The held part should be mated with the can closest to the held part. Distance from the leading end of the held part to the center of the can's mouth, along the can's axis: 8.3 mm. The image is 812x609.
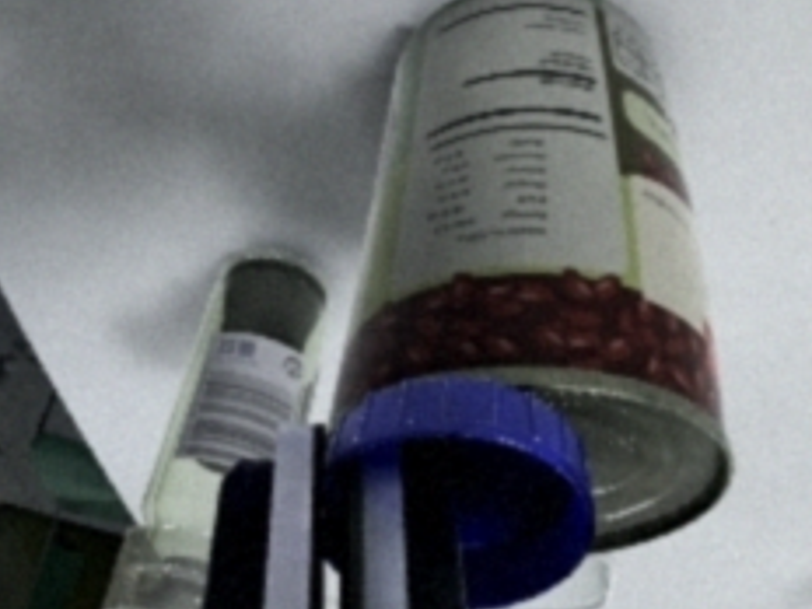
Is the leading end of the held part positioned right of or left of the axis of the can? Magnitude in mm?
11.1 mm left
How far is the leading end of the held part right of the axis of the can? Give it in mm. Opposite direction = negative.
-11.1
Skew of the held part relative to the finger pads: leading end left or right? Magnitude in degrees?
Unclear from this view: probably between 1° right and 33° right. A closer look or another angle would help.
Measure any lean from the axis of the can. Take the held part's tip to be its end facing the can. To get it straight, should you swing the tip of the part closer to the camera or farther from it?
closer
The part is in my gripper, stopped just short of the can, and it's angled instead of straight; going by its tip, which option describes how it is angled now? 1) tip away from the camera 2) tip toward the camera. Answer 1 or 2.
1
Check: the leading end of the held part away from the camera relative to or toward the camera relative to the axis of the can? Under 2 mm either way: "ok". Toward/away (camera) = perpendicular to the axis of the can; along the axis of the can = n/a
Toward
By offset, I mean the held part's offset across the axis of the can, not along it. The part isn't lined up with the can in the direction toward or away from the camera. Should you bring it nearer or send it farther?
Farther
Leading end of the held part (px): [455, 473]
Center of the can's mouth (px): [522, 492]
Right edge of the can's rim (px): [721, 494]
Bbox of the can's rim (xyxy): [320, 388, 726, 556]
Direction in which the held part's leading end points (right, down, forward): [0.22, -0.43, 0.87]
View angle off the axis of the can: 67°
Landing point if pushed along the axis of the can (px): [460, 424]
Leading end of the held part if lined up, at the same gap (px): [519, 535]
